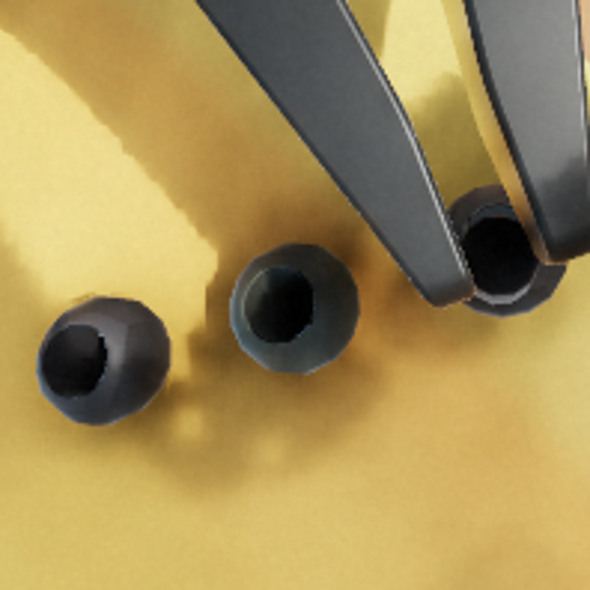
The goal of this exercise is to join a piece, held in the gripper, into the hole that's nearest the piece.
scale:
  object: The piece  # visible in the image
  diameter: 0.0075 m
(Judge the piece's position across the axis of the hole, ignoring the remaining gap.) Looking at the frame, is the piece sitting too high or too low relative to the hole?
Too low
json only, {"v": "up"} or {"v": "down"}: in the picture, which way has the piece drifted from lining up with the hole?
{"v": "down"}
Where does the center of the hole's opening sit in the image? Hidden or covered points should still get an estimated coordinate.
[499, 242]
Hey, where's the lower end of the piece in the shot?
[497, 269]
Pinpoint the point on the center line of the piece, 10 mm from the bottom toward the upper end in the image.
[498, 258]
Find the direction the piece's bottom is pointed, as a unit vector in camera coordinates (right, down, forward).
[0.15, 0.26, 0.95]
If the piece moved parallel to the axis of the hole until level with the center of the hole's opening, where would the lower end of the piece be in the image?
[497, 275]
